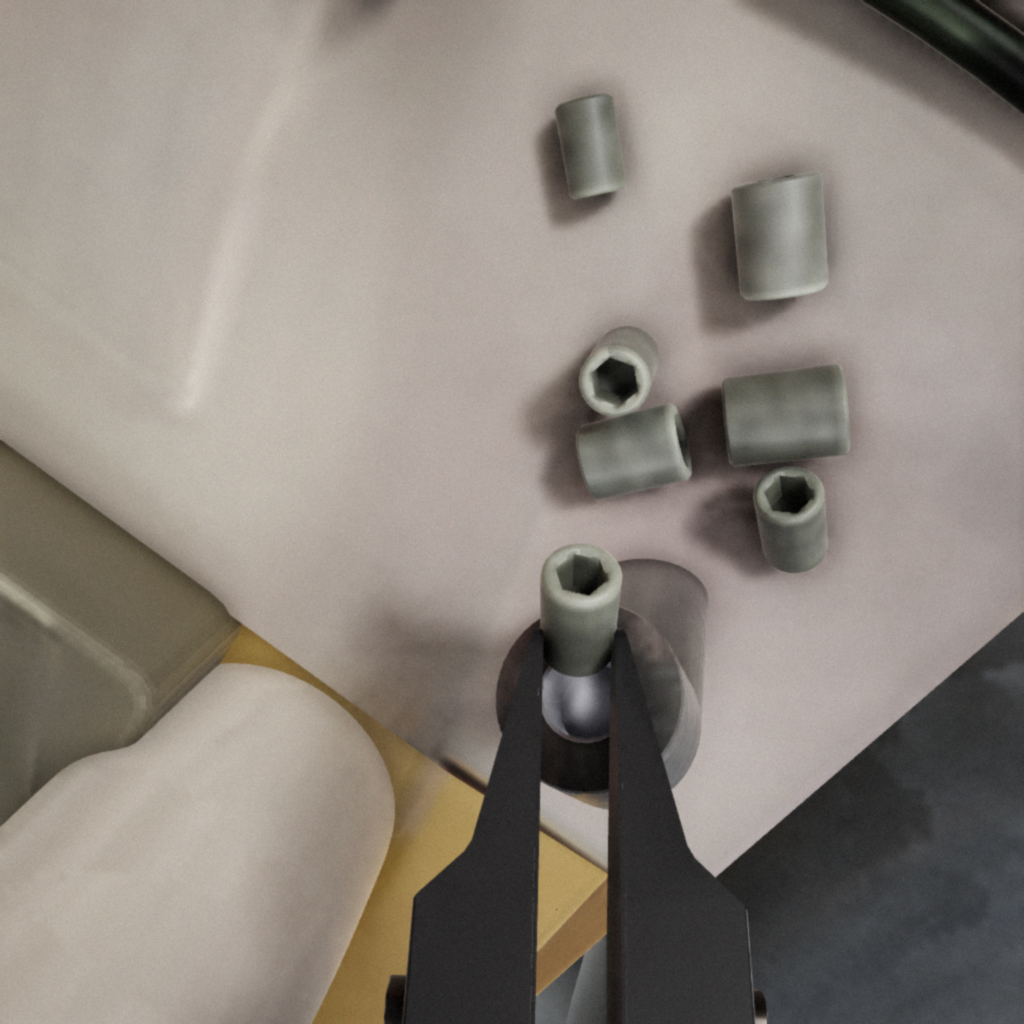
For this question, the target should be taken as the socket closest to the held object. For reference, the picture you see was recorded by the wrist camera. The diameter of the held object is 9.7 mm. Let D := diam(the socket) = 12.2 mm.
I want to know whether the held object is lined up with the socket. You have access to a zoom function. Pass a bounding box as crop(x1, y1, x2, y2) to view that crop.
crop(400, 550, 710, 860)
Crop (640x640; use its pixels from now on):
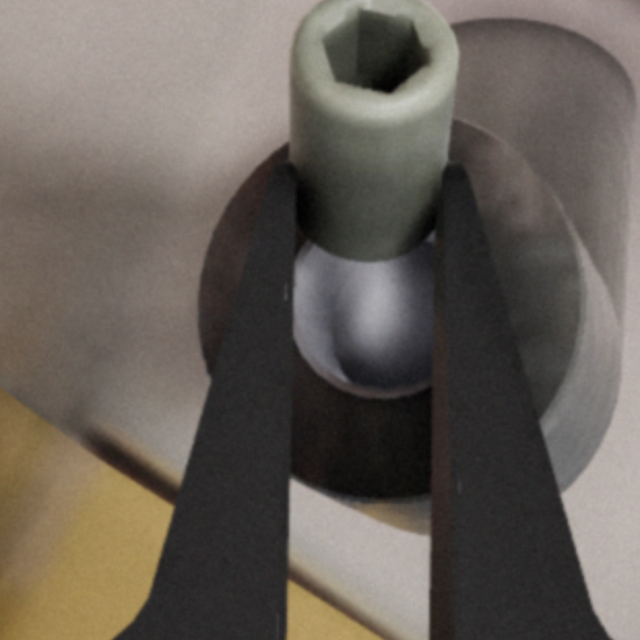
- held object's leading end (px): [365, 201]
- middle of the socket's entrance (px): [384, 296]
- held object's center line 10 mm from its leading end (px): [370, 111]
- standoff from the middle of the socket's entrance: 6.6 mm
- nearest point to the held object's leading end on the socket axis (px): [361, 274]
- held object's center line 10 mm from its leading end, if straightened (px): [327, 159]
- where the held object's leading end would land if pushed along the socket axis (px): [388, 227]
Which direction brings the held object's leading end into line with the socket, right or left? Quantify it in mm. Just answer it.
left, 0.4 mm
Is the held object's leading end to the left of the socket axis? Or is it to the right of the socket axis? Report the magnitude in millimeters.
right, 0.4 mm
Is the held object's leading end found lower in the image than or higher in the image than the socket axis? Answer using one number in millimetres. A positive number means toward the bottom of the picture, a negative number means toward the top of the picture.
-4.7
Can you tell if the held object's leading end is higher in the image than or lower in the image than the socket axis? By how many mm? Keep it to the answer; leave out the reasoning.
higher, 4.7 mm
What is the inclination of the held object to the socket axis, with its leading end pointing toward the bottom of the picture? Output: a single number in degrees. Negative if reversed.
17
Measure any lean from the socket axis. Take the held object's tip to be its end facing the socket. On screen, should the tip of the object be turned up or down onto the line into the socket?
up
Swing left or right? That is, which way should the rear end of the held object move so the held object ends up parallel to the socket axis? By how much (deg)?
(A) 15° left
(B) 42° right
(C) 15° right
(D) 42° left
A
